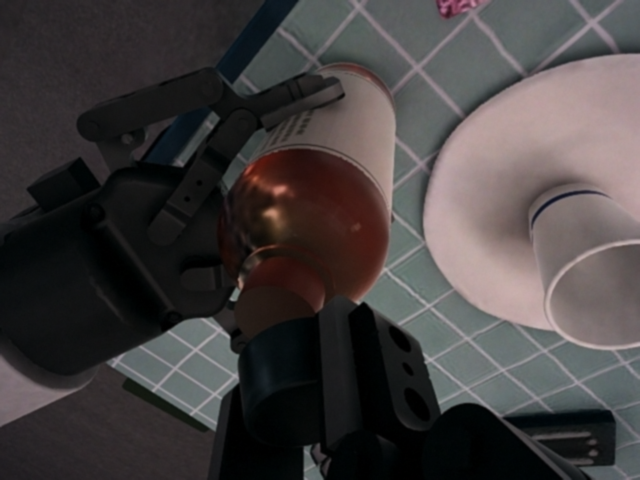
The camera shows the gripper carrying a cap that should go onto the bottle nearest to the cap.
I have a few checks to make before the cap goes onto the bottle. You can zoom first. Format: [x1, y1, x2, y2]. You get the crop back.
[190, 130, 490, 430]
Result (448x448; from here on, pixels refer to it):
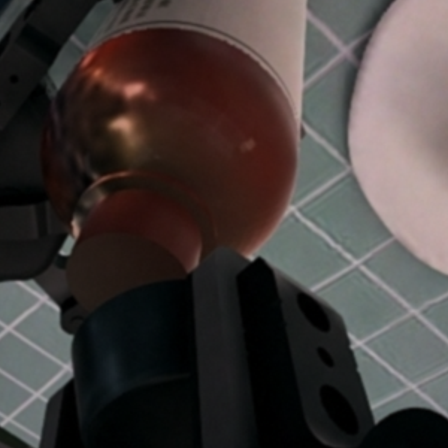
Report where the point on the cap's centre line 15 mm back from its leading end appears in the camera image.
(180, 419)
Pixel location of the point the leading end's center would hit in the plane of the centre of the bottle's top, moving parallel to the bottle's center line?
(180, 270)
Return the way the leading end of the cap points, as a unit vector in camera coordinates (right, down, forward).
[-0.21, -0.64, 0.74]
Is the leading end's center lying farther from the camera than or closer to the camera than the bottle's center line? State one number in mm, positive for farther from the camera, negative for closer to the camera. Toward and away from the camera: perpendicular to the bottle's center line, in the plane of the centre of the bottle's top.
-7
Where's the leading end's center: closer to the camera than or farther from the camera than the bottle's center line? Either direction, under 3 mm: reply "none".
closer
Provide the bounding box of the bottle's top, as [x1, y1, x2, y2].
[65, 233, 190, 329]
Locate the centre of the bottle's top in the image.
(127, 283)
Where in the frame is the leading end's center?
(162, 338)
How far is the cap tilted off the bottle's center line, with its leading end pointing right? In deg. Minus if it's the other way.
-22
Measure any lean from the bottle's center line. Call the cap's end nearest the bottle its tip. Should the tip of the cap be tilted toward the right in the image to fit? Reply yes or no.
yes
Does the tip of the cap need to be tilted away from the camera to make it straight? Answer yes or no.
yes
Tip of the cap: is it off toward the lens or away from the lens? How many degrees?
Toward the lens, 3°
